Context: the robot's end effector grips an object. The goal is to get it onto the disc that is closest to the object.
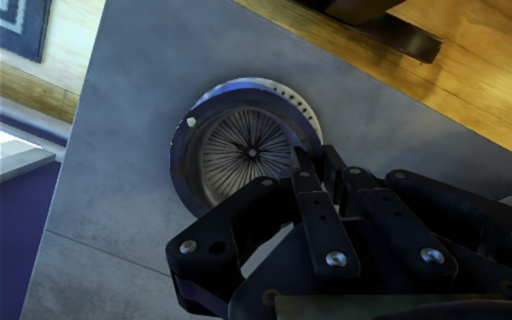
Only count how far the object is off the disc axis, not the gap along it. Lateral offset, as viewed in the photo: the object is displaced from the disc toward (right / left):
Left

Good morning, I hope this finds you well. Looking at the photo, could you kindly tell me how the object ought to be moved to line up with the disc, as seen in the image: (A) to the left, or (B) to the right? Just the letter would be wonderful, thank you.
B

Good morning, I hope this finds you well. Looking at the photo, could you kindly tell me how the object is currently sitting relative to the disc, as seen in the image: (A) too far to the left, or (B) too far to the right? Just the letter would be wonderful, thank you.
A
